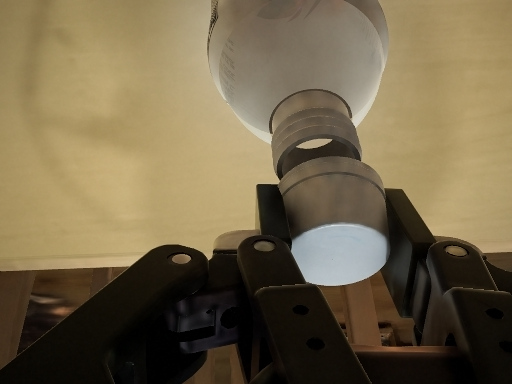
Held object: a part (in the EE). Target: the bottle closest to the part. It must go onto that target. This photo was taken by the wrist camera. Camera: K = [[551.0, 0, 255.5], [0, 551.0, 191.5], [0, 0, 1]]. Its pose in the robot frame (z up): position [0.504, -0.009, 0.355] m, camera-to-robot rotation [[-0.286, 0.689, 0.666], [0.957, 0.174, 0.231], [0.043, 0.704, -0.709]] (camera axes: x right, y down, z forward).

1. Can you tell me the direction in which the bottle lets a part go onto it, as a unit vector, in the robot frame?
[0.00, 0.00, -1.00]
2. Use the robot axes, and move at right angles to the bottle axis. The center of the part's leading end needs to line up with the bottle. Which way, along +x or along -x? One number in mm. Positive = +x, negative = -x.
-7.0
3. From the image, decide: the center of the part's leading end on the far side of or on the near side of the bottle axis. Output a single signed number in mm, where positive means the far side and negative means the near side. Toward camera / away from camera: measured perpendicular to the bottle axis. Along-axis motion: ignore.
+8.8
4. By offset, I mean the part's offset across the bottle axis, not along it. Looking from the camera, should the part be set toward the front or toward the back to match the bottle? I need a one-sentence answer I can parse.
It should be set toward the front.
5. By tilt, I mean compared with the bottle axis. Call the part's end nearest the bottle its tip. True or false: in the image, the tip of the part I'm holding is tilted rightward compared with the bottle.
True
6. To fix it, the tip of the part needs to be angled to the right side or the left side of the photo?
It needs to be angled to the left side.
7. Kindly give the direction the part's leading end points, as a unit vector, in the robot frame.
[-0.04, 0.03, -1.00]
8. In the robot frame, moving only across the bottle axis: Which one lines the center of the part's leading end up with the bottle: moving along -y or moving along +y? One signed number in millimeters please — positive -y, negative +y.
+5.5
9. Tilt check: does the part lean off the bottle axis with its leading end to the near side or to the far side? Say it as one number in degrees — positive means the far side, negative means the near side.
-1
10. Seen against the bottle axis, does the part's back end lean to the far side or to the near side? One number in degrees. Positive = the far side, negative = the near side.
+1
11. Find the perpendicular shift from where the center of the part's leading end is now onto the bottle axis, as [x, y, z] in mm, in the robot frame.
[-7.0, -5.5, 0.0]
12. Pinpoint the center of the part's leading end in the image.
[328, 195]
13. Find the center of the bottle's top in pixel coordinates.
[318, 167]
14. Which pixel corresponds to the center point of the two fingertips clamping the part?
[325, 215]
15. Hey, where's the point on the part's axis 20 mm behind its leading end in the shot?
[335, 247]
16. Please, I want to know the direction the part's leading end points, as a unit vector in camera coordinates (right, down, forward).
[-0.01, -0.73, 0.68]
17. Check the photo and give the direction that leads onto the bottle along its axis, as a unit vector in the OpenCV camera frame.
[-0.04, -0.70, 0.71]
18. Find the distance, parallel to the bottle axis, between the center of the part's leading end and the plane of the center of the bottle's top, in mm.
3.5 mm
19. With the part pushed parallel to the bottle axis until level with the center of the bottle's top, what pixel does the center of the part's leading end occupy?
[327, 187]
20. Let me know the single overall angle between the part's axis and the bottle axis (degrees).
3°
